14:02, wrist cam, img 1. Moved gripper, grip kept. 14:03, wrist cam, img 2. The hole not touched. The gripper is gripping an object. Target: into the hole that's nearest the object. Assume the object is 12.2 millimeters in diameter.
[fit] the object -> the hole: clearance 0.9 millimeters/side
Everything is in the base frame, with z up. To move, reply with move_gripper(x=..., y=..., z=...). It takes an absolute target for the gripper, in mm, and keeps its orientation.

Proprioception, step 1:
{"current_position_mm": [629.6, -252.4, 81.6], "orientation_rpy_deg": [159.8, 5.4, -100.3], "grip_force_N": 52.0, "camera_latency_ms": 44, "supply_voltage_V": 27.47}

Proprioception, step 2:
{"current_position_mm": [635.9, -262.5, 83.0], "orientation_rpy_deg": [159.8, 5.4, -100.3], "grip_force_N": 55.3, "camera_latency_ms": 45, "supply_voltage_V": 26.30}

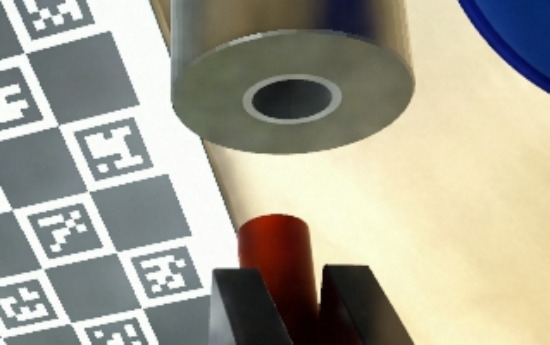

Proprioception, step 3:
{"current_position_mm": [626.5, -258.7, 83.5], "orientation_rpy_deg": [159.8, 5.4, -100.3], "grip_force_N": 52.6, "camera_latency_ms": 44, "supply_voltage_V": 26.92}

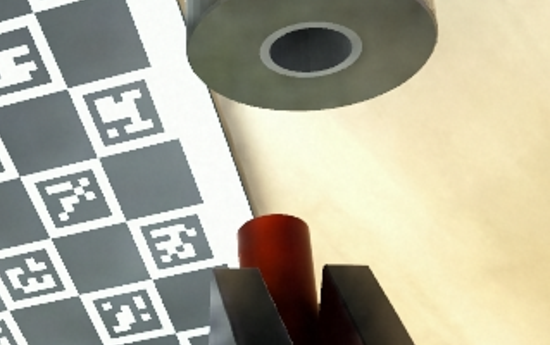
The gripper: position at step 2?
[635.9, -262.5, 83.0]

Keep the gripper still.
move_gripper(x=626.5, y=-258.7, z=83.5)
